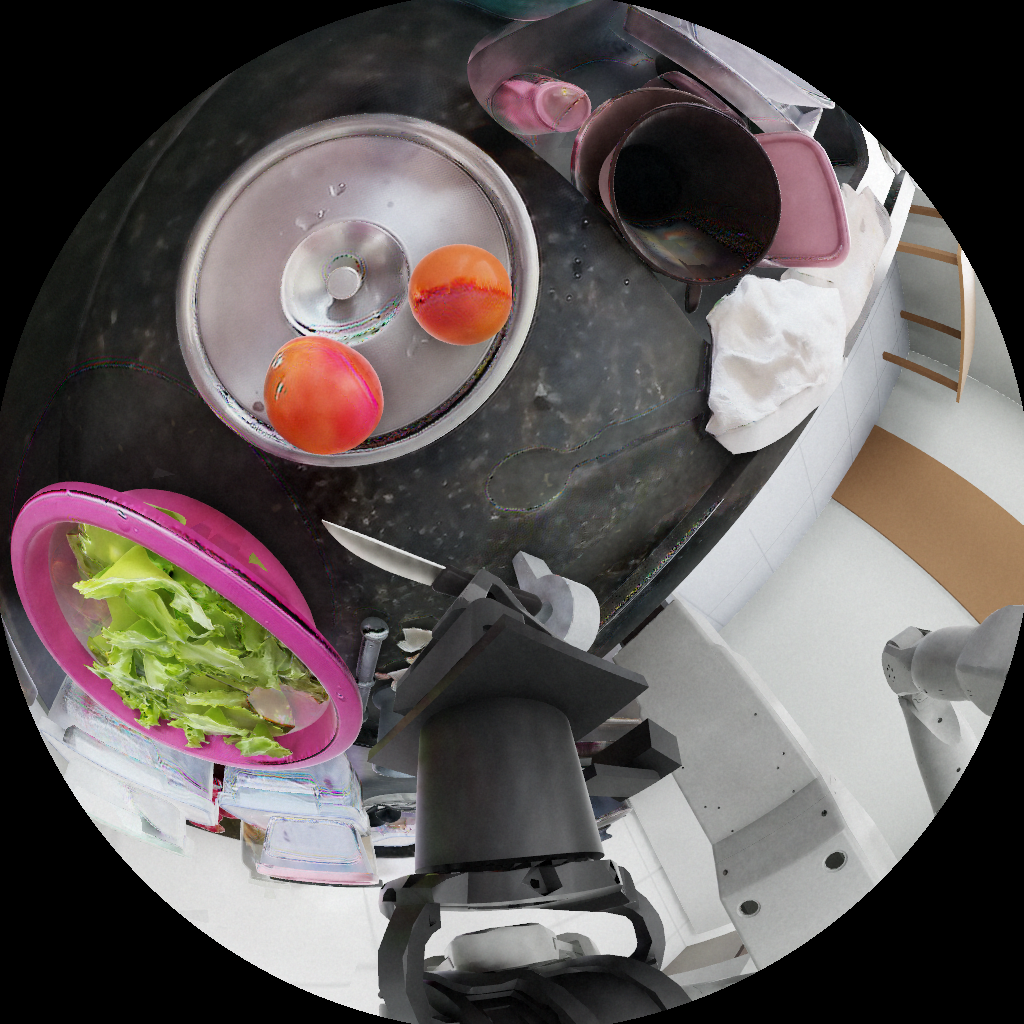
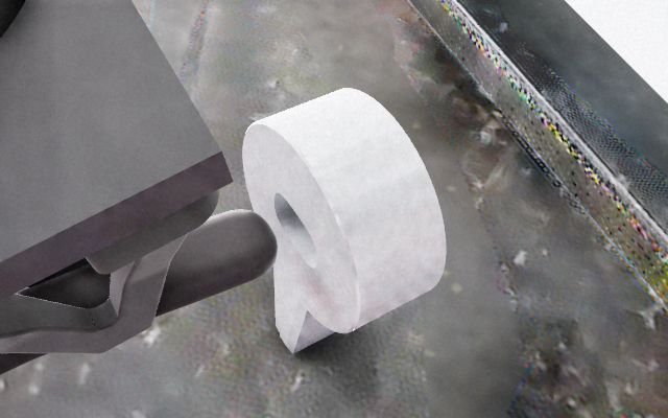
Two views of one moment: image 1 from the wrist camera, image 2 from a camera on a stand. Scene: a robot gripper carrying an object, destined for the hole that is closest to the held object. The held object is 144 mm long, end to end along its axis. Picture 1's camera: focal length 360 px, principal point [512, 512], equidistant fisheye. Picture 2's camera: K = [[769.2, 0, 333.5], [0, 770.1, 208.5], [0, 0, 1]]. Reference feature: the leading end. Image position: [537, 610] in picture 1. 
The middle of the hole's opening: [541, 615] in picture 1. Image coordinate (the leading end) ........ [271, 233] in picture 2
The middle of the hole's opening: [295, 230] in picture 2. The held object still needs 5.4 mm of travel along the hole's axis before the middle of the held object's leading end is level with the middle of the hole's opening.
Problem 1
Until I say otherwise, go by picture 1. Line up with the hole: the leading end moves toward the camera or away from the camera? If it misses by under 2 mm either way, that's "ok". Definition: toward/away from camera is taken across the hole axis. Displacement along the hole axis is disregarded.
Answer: ok
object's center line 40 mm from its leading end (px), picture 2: [119, 290]
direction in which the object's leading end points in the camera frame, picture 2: [0.86, -0.32, 0.39]
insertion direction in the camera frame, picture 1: [0.78, 0.38, 0.50]
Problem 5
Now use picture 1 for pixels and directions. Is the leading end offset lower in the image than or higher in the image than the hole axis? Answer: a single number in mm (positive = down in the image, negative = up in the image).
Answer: -3
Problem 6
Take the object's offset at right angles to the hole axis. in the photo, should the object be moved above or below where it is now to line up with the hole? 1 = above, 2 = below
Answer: 2
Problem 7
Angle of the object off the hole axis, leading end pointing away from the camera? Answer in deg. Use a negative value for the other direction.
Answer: 4
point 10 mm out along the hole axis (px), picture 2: [260, 245]
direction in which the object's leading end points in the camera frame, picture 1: [0.74, 0.39, 0.54]
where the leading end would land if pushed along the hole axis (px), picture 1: [543, 611]
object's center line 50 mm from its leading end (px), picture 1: [476, 590]
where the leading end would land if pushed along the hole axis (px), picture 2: [289, 225]
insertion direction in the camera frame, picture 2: [0.85, -0.38, 0.37]
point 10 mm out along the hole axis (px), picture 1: [530, 612]
